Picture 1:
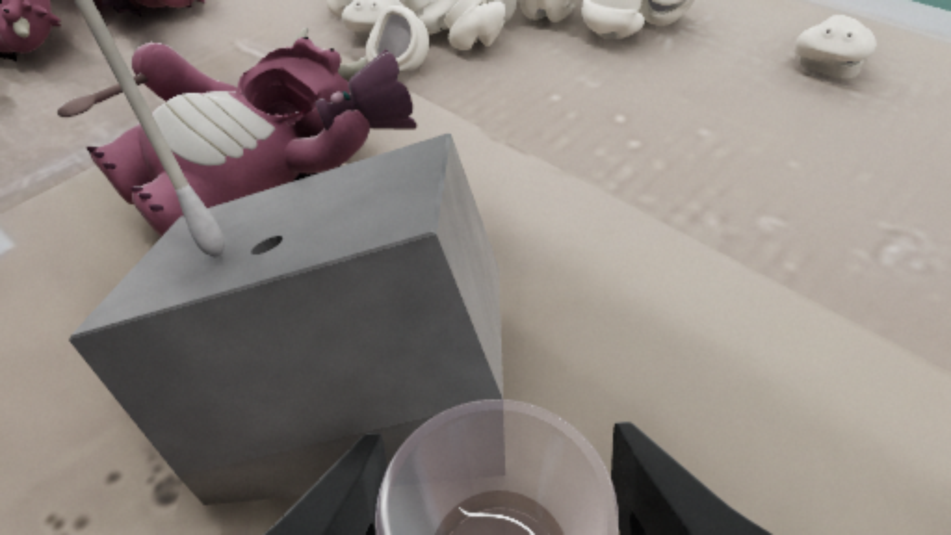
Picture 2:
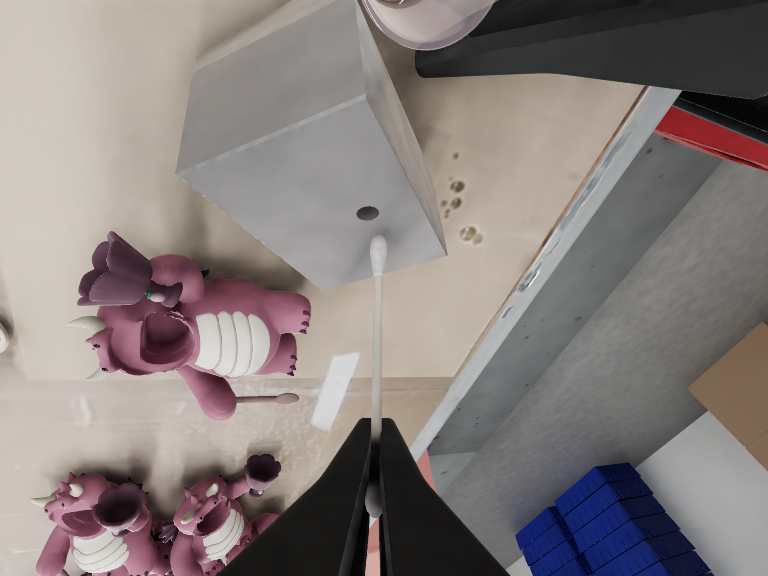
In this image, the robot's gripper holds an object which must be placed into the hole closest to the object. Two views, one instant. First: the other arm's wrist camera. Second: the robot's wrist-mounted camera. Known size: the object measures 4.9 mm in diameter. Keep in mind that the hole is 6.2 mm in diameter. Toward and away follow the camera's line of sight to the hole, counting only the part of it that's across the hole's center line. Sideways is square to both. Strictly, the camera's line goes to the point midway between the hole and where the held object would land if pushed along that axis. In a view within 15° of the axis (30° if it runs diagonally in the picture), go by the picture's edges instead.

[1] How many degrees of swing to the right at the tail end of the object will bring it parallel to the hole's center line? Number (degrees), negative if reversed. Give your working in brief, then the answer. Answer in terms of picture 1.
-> Leading end at (218, 256)
30 mm back along its center line: (136, 100)
If it were straight, that would be at (126, 105)
The difference has a component of 9.9 px to the right
At about 6.37 px/mm, that's 9.9 / 6.37 = 1.6 mm
Its tail end leans asin(1.6 / 30) = 3° that way, so its leading end points to the left
Final answer: -3

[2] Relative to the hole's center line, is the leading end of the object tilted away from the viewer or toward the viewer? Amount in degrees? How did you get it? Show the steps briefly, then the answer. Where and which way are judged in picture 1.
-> If it were straight, the object would be seen about 71° from end-on
It's seen about 77° from end-on
Its tail end leans 77 - 71 = 6° away from the viewer, so its leading end points toward the viewer
Final answer: 6° toward

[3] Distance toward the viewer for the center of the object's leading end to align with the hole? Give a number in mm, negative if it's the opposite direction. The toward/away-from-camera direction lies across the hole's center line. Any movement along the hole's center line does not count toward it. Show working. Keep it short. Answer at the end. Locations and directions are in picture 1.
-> Picture 1: leading end at (218, 256), hole at (267, 245)
Picture 2: leading end at (378, 234), hole at (367, 213)
Let g be the gap along the axis, d the offset away from picture 1's camera, and s the offset to the right in picture 1
s ≈ -8.4 mm
In picture 1 it looks 2.1 mm out along the axis: 0.94 g + 0.33 d + 0.01 s = 2.1
In picture 2 it looks 2.6 mm across the axis (right is positive): -0.64 d - 0.77 s = 2.6
Solving: g = 0.2 mm, d = 6.0 mm
Final answer: 6.0
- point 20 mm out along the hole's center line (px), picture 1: (211, 145)
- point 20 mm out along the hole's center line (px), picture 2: (374, 277)
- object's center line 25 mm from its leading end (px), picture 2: (377, 314)
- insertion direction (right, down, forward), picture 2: [-0.10, -0.88, 0.46]
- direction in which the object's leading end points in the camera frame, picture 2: [0.00, -0.91, 0.42]
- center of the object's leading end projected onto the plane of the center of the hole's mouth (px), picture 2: (378, 233)
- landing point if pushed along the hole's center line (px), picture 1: (219, 257)
